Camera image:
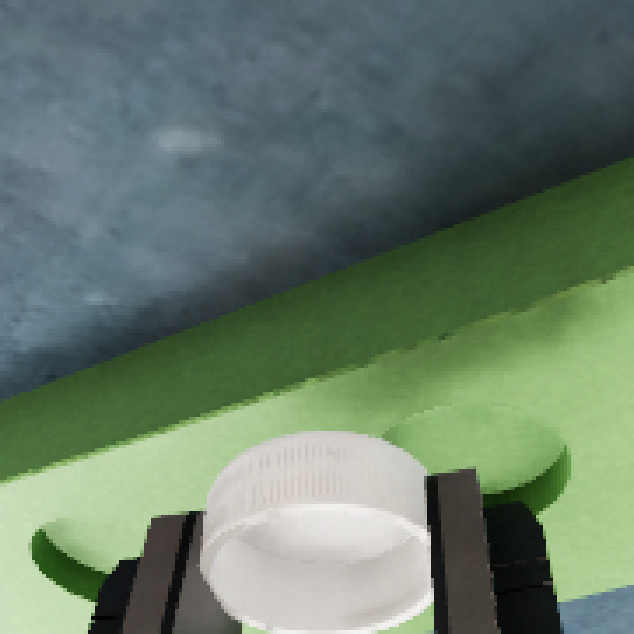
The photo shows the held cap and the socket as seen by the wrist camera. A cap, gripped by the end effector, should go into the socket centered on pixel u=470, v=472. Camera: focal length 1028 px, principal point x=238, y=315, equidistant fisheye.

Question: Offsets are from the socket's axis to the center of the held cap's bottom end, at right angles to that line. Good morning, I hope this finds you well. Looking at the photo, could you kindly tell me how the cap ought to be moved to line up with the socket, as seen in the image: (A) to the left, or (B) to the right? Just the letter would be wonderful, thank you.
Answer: B
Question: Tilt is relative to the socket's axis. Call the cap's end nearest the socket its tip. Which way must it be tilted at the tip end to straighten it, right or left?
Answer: right
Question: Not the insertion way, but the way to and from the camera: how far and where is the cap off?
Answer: 18.3 mm too close to the camera
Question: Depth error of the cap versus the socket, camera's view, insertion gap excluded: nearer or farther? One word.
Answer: nearer
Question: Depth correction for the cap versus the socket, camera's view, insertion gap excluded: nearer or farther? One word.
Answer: farther
